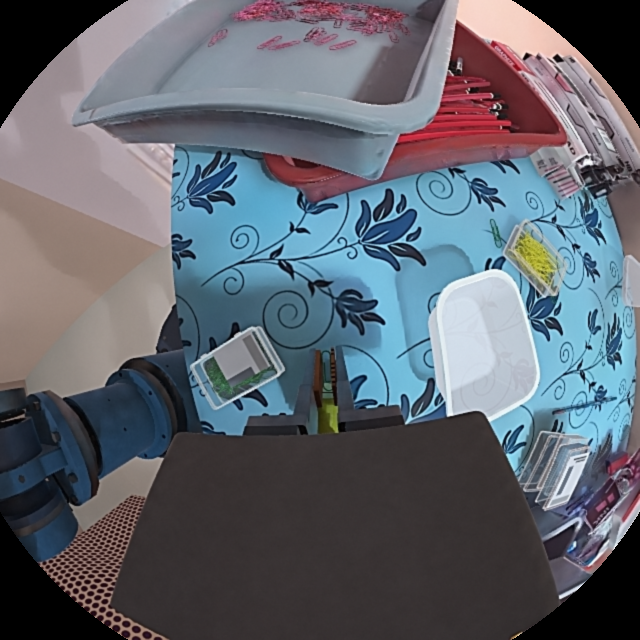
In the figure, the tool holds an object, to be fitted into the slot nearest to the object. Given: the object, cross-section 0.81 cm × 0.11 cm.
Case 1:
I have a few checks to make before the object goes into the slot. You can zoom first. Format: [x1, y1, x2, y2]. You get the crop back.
[260, 320, 360, 420]
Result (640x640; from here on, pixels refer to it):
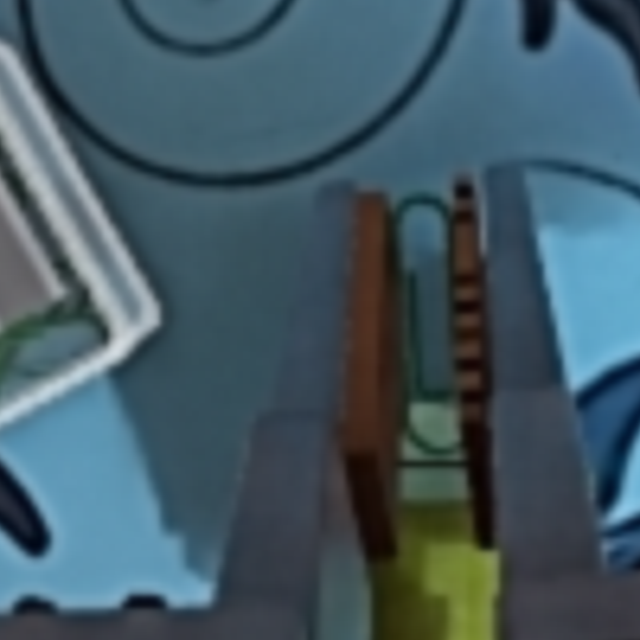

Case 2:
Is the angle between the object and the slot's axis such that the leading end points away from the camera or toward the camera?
Away

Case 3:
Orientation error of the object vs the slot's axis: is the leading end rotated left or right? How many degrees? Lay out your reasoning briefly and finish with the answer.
Leading end at (441, 456)
20 mm back along its center line: (431, 280)
If it were straight, that would be at (442, 274)
The difference has a component of 10.9 px left
At about 9.58 px/mm, that's 10.9 / 9.58 = 1.1 mm
Its back end leans asin(1.1 / 20) = 3° that way, so its leading end points right
=> Right, 3°

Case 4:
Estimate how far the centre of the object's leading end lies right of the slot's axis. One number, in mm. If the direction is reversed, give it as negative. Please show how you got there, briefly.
Leading end at (441, 456), slot at (424, 464)
Gap along the axis ≈ 1.4 mm
Pushed straight in, it lands at (441, 469)
Its miss has a component of 16.4 px right
Scale that way ≈ 9.29 px/mm
Offset = 16.4 / 9.29 = 1.8 mm
=> 1.8

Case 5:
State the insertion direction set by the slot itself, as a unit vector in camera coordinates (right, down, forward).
[0.00, 1.00, -0.01]

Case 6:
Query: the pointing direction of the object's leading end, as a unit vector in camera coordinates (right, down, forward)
[0.06, 0.99, 0.13]

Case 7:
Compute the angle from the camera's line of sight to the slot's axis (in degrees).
74°

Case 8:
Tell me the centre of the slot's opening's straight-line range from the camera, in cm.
18.0 cm
